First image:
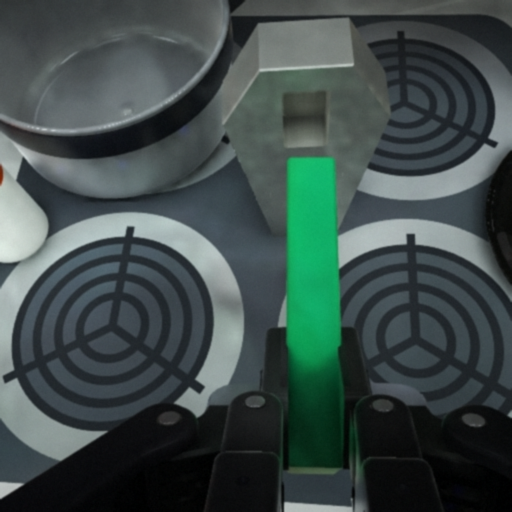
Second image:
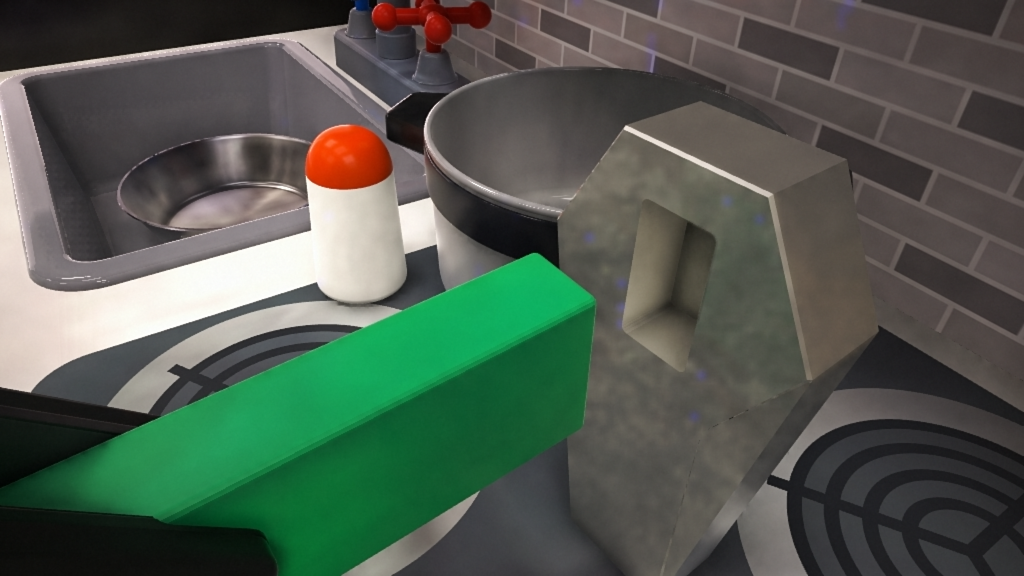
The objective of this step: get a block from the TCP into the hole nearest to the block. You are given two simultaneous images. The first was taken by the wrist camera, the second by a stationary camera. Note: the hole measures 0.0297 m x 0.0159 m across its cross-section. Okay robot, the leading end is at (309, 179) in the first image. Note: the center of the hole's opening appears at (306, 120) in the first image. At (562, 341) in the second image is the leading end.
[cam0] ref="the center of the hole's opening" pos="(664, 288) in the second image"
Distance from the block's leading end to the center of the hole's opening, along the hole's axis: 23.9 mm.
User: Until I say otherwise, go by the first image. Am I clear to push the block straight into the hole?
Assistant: No. Tilt the block's back end 2° right and 3° toward the camera, pivoting on its leading end. Then slide it straight in.
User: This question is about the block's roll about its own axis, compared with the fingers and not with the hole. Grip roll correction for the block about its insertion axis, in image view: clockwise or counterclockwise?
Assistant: counterclockwise
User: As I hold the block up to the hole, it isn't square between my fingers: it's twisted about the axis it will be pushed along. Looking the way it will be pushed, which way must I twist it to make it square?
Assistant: Counterclockwise
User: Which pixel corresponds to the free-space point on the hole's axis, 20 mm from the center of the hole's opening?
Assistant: (308, 169)
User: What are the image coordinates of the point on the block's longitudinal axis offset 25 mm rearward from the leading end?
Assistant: (310, 249)
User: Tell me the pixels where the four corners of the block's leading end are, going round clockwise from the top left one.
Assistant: (286, 155), (335, 155), (329, 200), (286, 200)
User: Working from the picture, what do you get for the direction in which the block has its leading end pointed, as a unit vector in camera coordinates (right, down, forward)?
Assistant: [0.02, -0.92, 0.39]
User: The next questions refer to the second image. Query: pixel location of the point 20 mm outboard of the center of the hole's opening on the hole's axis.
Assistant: (580, 331)
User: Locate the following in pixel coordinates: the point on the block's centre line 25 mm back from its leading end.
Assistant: (426, 413)
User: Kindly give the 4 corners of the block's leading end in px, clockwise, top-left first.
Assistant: (536, 247), (601, 297), (586, 428), (532, 375)
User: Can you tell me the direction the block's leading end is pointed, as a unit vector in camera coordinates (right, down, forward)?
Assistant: [0.81, -0.37, 0.46]
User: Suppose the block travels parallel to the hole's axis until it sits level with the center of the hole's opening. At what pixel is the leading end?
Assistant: (663, 289)
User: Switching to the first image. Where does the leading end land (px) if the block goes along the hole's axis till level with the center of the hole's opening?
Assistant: (305, 121)
